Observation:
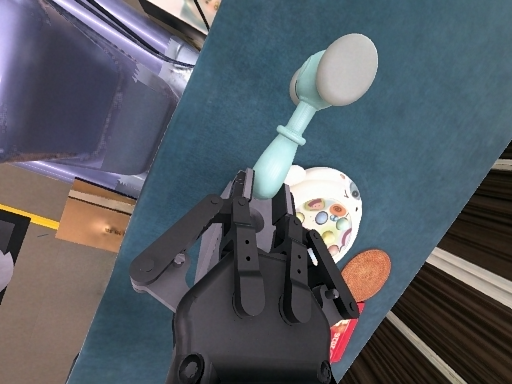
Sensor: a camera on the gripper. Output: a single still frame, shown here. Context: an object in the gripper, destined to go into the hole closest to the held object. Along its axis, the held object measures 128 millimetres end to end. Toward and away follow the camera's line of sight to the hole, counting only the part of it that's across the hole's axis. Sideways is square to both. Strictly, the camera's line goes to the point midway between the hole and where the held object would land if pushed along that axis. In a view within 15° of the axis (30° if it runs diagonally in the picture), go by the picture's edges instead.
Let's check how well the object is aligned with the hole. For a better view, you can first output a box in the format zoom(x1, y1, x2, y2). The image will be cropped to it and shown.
zoom(130, 30, 360, 260)
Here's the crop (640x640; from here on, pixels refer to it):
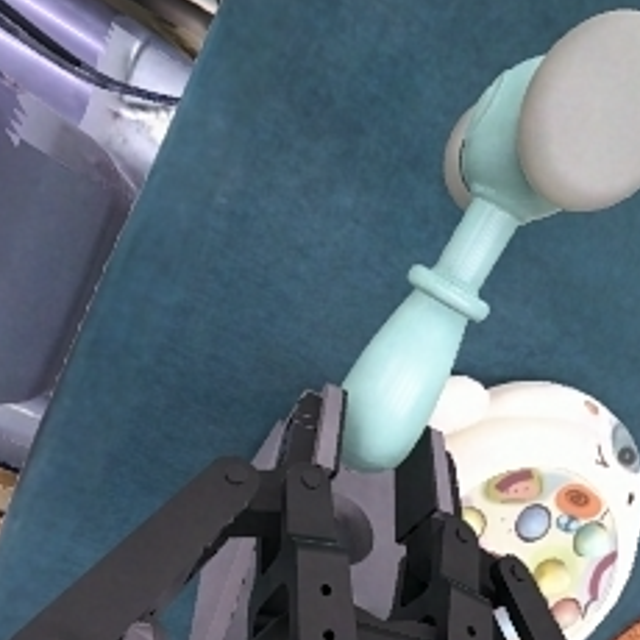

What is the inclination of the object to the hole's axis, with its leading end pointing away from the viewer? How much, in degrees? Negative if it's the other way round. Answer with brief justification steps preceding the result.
If it were straight, the object would be seen about 49° from end-on
It's seen about 67° from end-on
Its tail end leans 67 - 49 = 18° away from the viewer, so its leading end points toward the viewer
So: -18

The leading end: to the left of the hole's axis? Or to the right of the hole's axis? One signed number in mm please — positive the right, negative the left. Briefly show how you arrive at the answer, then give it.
Leading end at [349, 466], hole at [337, 526]
Gap along the axis ≈ 34.0 mm
Pushed straight in, it lands at [308, 514]
Its miss has a component of 29.3 px to the left
Scale that way ≈ 2.44 px/mm
Offset = 29.3 / 2.44 = 12.0 mm
So: -12.0
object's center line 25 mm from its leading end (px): [383, 407]
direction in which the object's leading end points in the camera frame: [-0.47, 0.81, 0.36]
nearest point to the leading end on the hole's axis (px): [381, 480]
